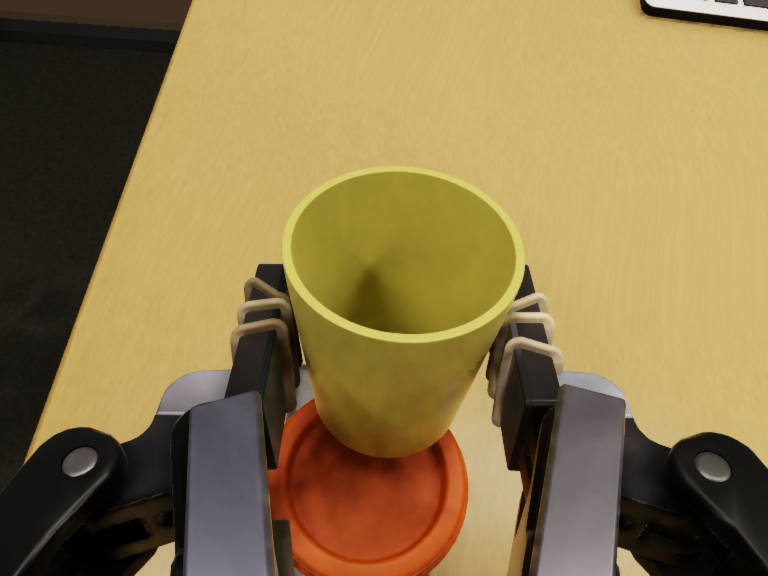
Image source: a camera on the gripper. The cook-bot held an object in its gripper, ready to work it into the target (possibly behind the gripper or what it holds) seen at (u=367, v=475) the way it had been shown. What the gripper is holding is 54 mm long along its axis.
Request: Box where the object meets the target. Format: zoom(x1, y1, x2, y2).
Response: zoom(240, 126, 690, 576)
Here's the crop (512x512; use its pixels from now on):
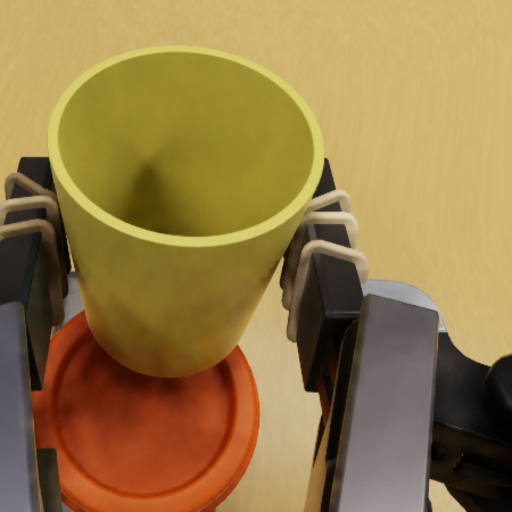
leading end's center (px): (166, 302)
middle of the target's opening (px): (144, 397)
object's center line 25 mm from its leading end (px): (174, 236)
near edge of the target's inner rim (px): (130, 496)
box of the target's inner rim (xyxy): [53, 312, 234, 494]
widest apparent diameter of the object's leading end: 164 px
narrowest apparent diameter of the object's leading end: 142 px
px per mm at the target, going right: 4.6
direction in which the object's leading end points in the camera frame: [-0.06, 0.64, 0.76]
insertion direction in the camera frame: [-0.06, 0.54, 0.84]
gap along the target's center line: 7.7 mm
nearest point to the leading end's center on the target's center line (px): (146, 386)
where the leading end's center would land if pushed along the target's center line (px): (164, 315)
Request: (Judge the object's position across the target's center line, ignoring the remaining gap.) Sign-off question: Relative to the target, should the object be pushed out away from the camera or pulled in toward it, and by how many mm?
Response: In toward the camera, 19.2 mm
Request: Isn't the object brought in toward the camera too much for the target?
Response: No
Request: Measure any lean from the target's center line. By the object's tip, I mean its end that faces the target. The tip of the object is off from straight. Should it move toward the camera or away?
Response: away
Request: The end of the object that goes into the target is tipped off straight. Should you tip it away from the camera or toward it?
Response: away
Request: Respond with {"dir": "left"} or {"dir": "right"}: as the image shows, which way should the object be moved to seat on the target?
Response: {"dir": "left"}
